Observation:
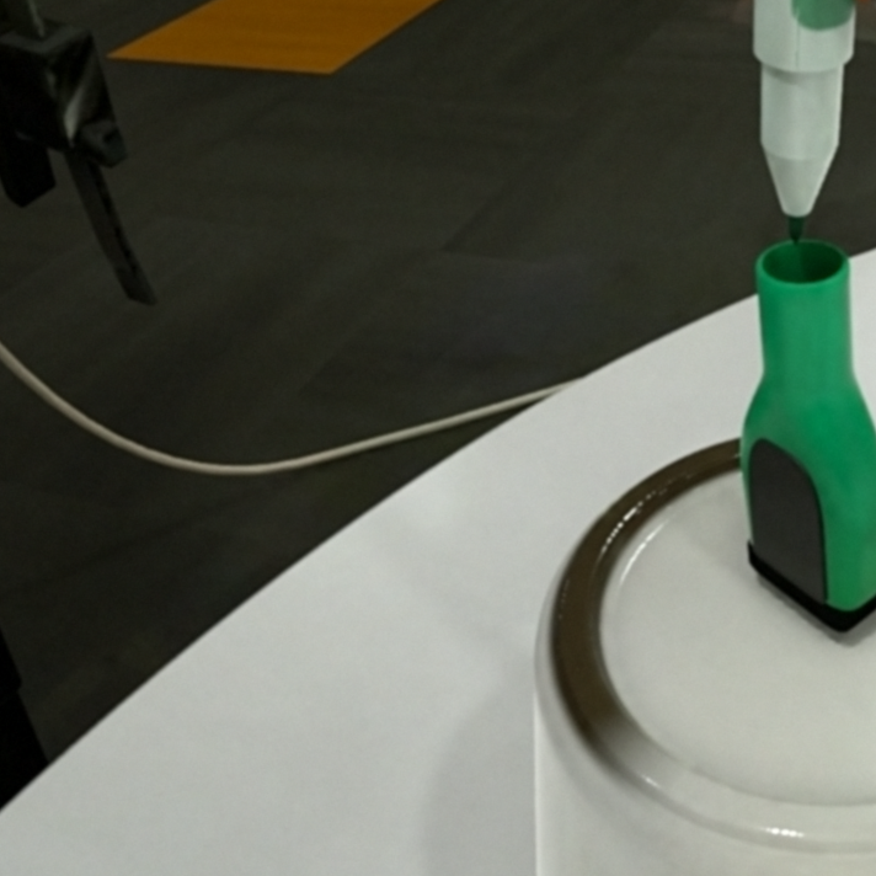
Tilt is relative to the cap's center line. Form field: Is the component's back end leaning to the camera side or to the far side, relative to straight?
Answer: The back end leans 5° to the camera side.
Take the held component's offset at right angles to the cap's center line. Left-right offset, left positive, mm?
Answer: 1 mm
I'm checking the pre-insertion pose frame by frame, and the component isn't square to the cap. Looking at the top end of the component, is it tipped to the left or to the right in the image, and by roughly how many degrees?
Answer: To the right, about 4°
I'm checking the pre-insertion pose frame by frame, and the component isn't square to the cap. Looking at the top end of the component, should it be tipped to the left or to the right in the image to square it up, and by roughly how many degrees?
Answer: To the left, about 4°
